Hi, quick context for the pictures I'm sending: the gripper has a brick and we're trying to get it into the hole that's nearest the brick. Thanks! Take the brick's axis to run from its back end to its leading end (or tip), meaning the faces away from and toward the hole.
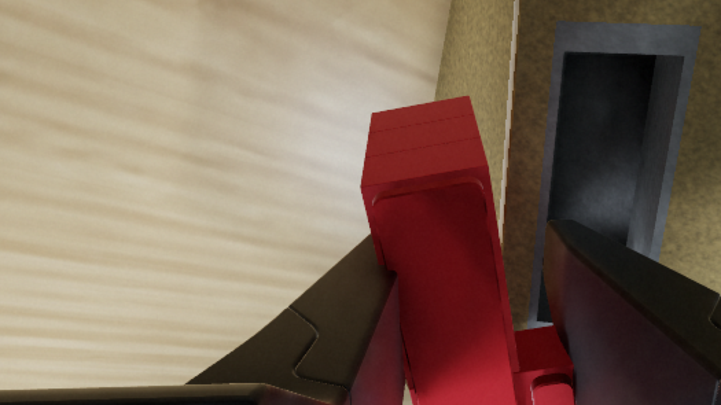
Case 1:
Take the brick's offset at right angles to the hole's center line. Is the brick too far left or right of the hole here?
left
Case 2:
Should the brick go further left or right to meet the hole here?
right
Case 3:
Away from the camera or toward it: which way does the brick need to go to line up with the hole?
toward
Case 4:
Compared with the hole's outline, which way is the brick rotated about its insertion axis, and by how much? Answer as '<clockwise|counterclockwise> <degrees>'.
counterclockwise 11.1
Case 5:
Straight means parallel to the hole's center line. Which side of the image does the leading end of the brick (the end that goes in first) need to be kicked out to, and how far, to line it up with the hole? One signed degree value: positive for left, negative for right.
-7.2°
